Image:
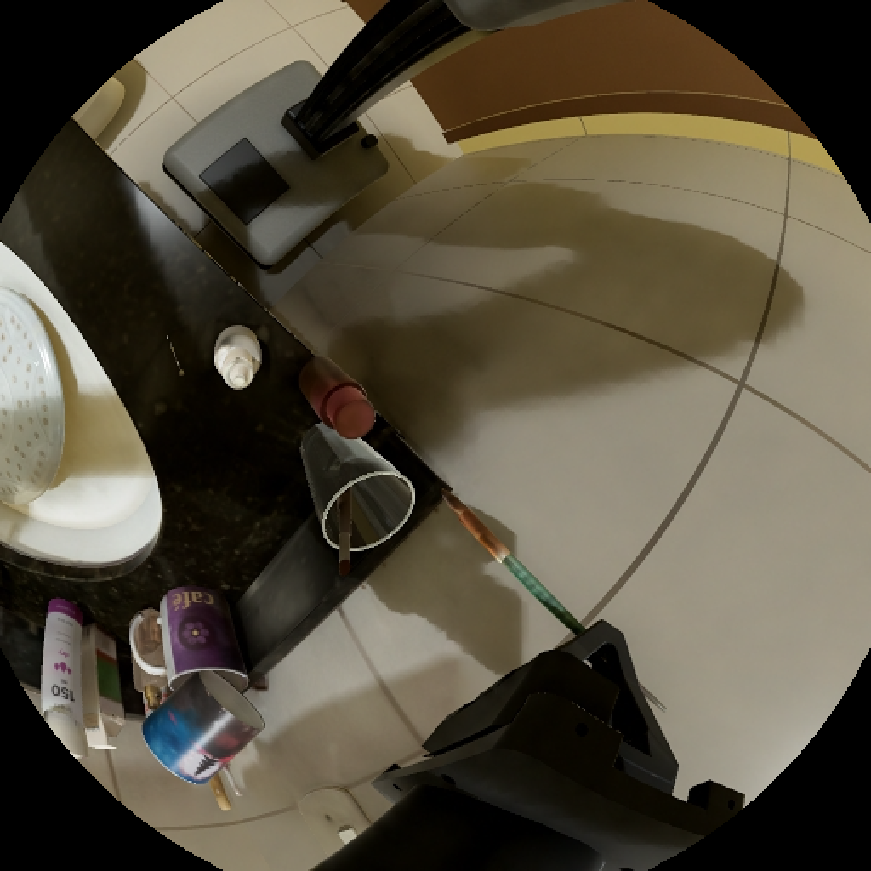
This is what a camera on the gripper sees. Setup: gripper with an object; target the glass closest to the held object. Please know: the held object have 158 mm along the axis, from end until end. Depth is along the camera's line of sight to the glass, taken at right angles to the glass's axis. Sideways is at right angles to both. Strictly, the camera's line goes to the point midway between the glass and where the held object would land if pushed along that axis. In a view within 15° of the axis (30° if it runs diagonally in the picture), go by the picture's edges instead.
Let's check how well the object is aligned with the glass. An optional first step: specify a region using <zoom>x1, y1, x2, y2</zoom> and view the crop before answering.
<zoom>150, 260, 530, 640</zoom>
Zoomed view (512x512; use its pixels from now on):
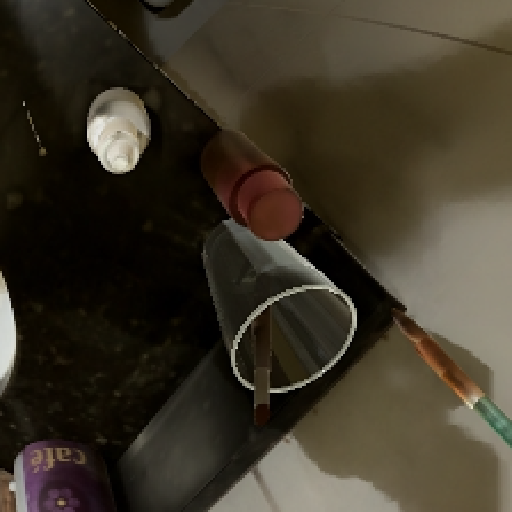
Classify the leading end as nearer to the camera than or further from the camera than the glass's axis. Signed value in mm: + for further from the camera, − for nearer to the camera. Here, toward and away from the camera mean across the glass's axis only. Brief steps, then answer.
Leading end at (393, 310), glass at (297, 343)
Gap along the axis ≈ 37.8 mm
Pushed straight in, it lands at (345, 261)
Its miss has a component of 34.5 px nearer to the camera
Scale that way ≈ 1.46 px/mm
Offset = 34.5 / 1.46 = 23.6 mm
Answer: -23.6
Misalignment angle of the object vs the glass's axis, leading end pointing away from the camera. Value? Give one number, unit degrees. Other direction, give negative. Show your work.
Leading end at (393, 310)
50 mm back along its center line: (478, 399)
If it were straight, that would be at (477, 394)
The difference has a component of 5.3 px further from the camera
At about 1.09 px/mm, that's 5.3 / 1.09 = 4.9 mm
Its back end leans asin(4.9 / 50) = 6° that way, so its leading end points nearer to the camera
Answer: -6
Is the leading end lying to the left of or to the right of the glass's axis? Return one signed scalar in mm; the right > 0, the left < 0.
41.9
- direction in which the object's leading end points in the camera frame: [-0.58, -0.53, 0.62]
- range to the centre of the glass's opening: 22.0 cm
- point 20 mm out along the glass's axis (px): (316, 371)
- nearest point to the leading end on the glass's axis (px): (335, 398)
